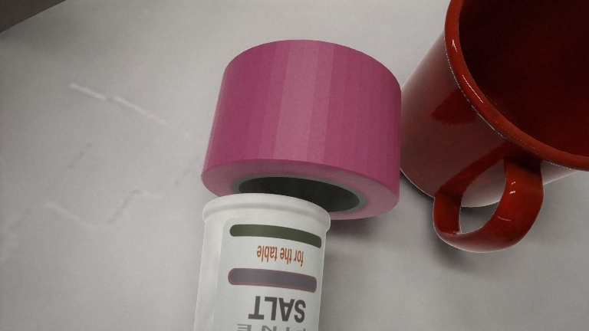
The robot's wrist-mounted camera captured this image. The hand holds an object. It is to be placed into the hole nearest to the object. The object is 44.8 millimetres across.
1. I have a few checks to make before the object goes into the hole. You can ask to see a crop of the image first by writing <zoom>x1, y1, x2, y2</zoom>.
<zoom>70, 11, 390, 331</zoom>
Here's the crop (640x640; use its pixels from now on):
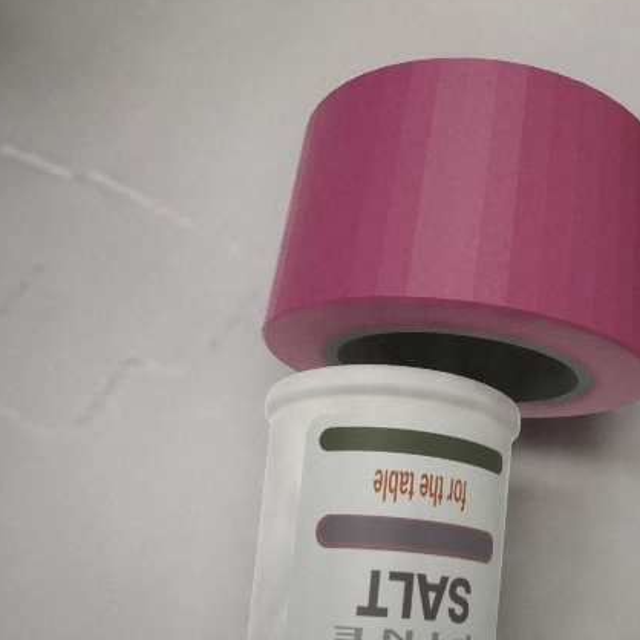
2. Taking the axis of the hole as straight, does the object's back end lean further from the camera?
no
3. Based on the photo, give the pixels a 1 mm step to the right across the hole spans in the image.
5.3
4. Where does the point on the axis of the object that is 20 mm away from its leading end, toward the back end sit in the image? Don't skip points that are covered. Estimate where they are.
x=383, y=520
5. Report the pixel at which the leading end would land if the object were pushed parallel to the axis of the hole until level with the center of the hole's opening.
x=402, y=358
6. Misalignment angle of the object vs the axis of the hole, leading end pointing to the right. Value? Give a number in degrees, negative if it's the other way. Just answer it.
-3
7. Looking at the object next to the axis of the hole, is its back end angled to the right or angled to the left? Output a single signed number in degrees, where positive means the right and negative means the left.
3
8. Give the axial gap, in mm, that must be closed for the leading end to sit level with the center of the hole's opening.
9 mm
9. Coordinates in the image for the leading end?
x=395, y=405
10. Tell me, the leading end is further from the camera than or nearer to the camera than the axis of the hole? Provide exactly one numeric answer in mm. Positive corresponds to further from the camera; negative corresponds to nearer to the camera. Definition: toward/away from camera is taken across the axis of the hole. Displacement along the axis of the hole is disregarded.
-5
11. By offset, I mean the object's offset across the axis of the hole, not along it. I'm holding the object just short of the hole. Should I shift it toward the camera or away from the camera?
I should shift it away from the camera.
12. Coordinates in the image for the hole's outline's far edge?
x=449, y=399
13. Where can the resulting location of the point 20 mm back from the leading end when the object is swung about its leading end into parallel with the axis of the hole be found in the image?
x=378, y=520
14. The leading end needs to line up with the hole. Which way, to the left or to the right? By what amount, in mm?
right, 10 mm
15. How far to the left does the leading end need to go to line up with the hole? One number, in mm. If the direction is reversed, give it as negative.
-10
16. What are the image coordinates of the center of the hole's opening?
x=456, y=372
